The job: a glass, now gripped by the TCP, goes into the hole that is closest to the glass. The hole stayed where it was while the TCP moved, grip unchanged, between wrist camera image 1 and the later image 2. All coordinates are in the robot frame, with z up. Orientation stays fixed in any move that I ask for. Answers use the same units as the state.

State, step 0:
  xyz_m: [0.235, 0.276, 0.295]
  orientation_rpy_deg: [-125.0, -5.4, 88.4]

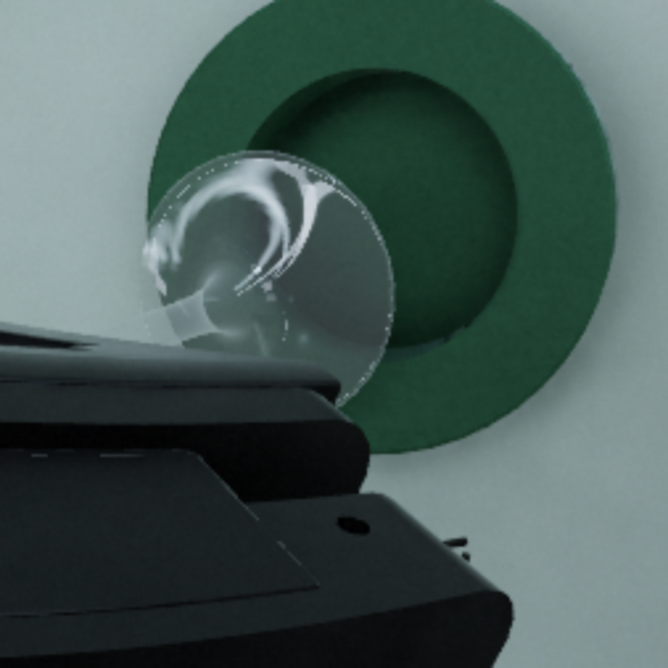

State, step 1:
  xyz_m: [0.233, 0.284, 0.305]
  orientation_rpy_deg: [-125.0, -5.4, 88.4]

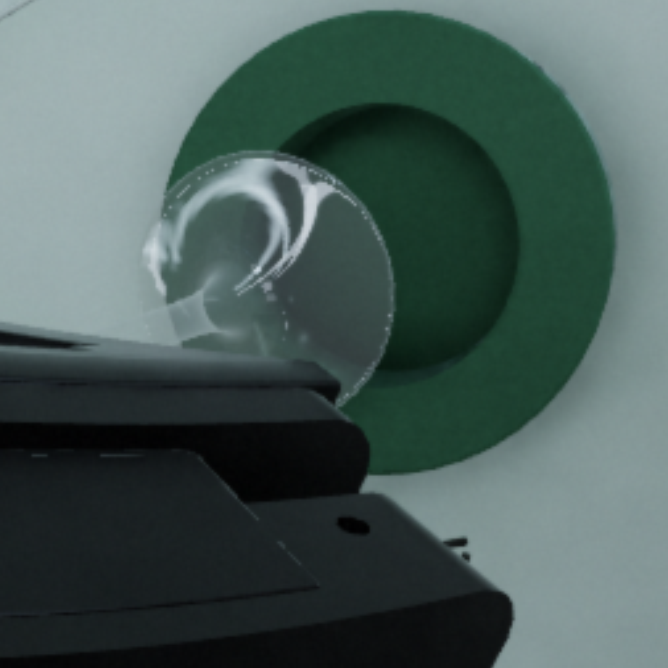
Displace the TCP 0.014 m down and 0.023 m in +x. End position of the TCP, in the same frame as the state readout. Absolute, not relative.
[0.256, 0.284, 0.291]

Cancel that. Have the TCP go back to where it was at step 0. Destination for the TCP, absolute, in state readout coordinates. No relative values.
[0.235, 0.276, 0.295]
